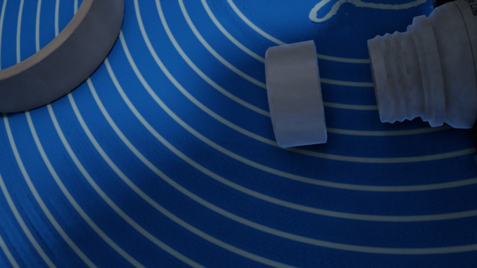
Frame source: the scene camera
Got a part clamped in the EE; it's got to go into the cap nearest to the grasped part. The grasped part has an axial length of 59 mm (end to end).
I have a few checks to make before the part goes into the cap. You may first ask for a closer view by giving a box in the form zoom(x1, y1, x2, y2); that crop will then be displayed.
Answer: zoom(237, 0, 477, 240)
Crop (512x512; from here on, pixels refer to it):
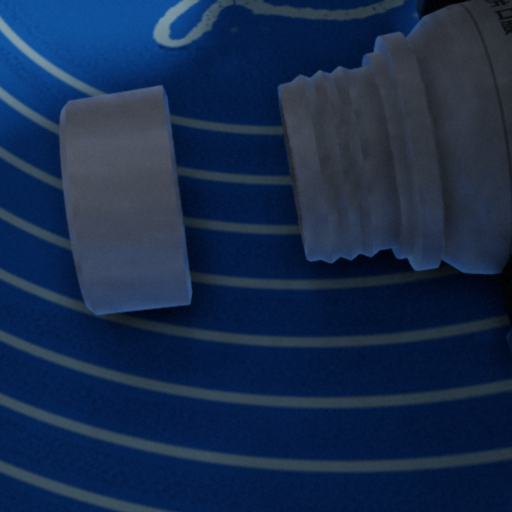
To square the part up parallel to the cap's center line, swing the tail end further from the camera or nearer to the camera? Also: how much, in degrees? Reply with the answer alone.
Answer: Further, 4°
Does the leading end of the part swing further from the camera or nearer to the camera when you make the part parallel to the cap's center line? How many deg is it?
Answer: Nearer, 4°
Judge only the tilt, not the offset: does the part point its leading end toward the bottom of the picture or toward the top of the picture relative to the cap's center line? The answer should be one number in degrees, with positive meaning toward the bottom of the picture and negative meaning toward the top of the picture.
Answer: 3
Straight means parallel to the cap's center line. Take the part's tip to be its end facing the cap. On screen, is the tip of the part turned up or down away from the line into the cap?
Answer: down
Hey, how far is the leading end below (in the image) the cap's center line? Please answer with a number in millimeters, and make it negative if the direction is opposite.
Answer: -0.8
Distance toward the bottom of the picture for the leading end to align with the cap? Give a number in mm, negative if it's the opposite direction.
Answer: 0.8
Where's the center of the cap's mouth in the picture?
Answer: (179, 195)
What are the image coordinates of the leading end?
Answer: (292, 173)
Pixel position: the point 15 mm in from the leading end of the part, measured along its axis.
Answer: (405, 152)
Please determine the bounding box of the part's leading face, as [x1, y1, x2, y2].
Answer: [277, 84, 307, 262]
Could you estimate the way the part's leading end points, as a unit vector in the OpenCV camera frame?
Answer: [-0.95, 0.16, 0.26]
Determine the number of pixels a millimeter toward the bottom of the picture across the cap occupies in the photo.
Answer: 6.9
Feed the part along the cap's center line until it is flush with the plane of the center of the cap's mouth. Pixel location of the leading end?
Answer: (178, 189)
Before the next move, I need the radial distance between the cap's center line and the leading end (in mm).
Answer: 1.9 mm
